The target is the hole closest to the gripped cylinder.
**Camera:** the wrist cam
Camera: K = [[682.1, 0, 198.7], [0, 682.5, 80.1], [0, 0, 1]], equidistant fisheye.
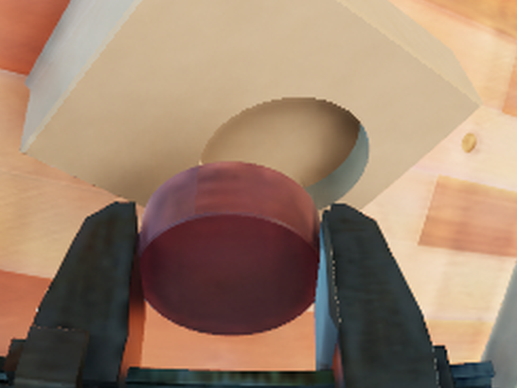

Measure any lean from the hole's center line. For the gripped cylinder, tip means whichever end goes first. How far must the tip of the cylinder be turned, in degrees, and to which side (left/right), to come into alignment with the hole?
6 degrees, left
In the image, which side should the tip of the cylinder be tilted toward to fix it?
Left
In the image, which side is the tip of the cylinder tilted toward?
Right
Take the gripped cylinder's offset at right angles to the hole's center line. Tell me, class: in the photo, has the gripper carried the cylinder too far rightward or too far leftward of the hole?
It has carried it too far leftward.
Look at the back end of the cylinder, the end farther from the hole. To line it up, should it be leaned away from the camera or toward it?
Away
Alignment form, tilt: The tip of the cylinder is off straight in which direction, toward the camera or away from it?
The tip is off straight by 7° away from the camera.
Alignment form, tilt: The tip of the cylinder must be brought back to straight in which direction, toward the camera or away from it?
The tip must be brought back 7° toward the camera.
